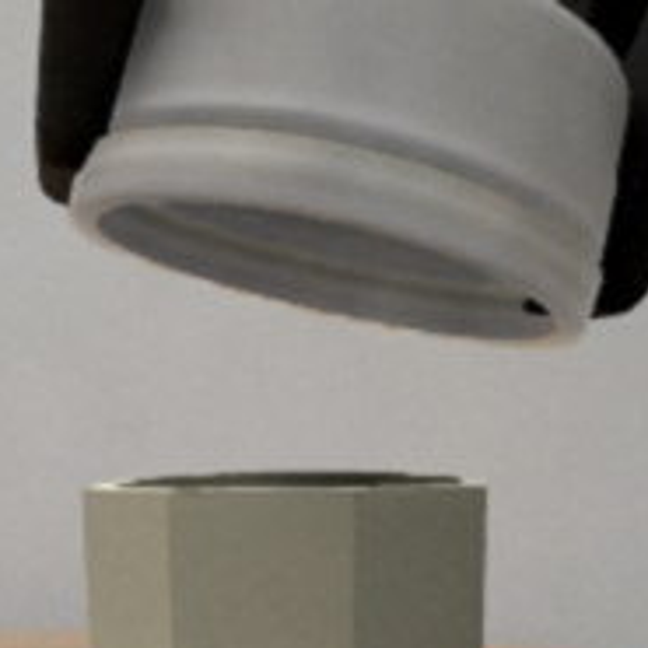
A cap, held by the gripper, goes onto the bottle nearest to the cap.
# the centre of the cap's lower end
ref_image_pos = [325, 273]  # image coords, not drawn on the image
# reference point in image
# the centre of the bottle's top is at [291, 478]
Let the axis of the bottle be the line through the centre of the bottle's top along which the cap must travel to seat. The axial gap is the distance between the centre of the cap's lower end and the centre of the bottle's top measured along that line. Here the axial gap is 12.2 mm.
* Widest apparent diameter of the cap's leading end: 532 px
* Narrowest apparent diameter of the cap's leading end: 101 px
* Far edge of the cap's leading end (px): [319, 314]
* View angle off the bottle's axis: 87°
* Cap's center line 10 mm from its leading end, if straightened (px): [322, 111]
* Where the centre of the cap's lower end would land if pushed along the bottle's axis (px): [328, 478]
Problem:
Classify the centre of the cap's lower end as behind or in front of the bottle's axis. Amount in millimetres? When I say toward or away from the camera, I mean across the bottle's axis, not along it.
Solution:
Can't tell exactly from this view: somewhere between 14 mm in front and 4 mm behind. A closer look or another angle would help.
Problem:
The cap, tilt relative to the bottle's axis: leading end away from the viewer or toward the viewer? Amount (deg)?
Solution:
Toward, 5°
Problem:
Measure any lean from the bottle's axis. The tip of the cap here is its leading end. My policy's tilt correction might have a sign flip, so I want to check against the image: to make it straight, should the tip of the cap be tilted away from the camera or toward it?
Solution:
The tip should be tilted away from the camera.
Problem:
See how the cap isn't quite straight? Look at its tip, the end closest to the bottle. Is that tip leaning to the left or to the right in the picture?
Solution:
Left
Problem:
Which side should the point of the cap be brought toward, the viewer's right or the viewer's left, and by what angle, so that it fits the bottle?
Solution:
The viewer's right, 14°
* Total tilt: 15°
